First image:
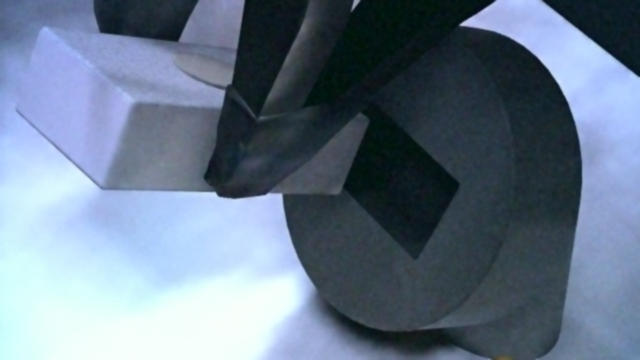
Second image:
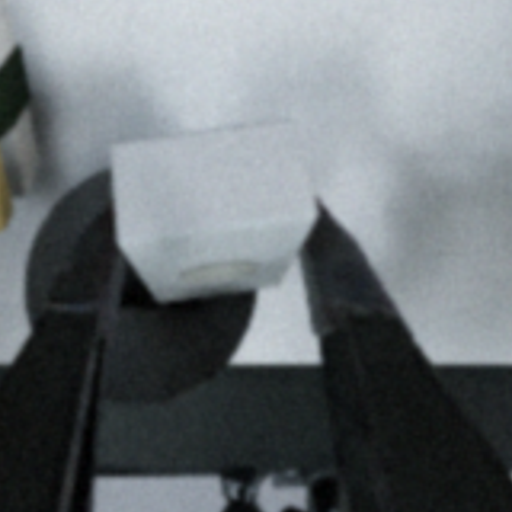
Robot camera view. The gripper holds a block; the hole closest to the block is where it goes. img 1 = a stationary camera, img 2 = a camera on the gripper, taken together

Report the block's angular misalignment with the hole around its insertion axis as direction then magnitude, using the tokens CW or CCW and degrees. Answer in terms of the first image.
CCW 7
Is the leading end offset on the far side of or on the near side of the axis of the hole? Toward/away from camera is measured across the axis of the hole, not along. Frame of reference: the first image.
Far side
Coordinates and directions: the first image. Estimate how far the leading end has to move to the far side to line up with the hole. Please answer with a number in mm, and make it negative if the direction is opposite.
-19.9
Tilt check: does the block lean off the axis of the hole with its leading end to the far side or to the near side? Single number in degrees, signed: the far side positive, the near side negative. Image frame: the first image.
0
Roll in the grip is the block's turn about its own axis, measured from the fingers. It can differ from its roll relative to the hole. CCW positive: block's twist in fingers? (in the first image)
+7°
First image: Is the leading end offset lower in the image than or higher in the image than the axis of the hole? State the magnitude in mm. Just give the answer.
11.3 mm higher
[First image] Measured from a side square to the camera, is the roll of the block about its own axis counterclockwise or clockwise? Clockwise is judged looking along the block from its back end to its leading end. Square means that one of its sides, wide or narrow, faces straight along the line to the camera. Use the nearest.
Clockwise
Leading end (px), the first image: [308, 122]
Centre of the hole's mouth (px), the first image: [388, 174]
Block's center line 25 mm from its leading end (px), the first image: [230, 117]
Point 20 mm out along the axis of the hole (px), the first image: [328, 172]
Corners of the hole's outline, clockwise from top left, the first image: [361, 90], [460, 184], [415, 262], [321, 165]
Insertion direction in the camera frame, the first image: [0.70, 0.02, 0.71]
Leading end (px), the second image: [213, 259]
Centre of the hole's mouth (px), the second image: [140, 270]
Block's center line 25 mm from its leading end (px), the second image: [212, 238]
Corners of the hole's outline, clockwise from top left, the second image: [83, 235], [201, 234], [201, 307], [76, 307]
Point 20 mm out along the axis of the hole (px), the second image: [131, 255]
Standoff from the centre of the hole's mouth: 7.1 mm
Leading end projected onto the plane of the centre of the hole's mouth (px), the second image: [213, 264]
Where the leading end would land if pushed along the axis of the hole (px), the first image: [329, 124]
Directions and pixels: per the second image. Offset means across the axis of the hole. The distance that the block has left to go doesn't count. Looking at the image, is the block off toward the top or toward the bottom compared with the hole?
It's off toward the top of the image.
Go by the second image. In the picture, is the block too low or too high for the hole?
It's too high in the picture.
